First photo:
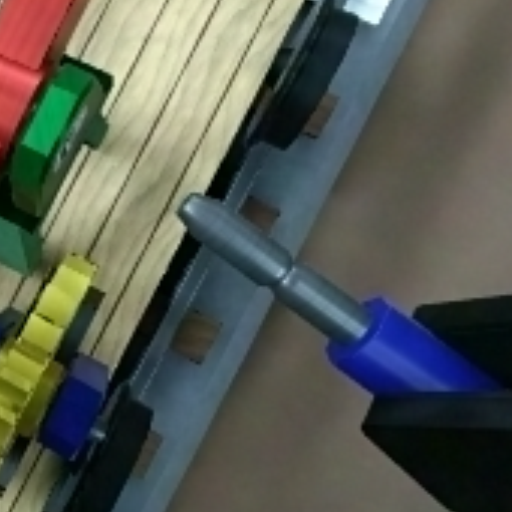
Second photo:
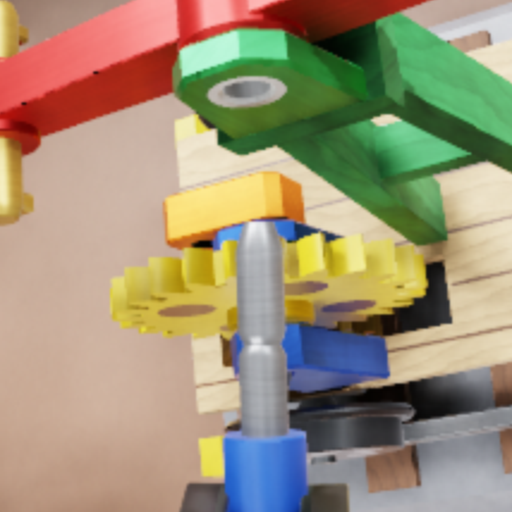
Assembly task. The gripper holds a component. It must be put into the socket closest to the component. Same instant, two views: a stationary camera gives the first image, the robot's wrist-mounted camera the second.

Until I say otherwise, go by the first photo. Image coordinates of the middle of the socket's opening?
(69, 139)

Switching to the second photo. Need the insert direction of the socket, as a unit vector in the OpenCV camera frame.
[-0.11, -0.94, 0.33]

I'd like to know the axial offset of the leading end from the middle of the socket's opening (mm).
20

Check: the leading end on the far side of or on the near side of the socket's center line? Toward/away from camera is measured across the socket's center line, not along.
far side

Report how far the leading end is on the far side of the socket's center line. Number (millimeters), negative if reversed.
+2

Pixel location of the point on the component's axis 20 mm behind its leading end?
(262, 357)

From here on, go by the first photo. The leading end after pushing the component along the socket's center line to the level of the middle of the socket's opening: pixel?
(66, 146)

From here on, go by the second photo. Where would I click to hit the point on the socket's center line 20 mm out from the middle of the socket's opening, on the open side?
(259, 217)

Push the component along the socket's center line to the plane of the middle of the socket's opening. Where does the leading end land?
(246, 96)

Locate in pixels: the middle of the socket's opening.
(246, 91)

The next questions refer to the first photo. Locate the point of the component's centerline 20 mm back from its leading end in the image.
(292, 282)

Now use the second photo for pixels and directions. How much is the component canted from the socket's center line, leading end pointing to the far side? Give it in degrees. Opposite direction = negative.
-13

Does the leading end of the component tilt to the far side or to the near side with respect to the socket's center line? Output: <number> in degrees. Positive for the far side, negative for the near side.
-13

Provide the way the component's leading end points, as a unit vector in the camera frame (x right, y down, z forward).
[-0.03, -0.99, 0.11]

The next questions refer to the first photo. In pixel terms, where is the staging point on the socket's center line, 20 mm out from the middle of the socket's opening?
(188, 195)

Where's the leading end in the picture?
(184, 202)

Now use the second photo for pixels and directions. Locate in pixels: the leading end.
(258, 222)
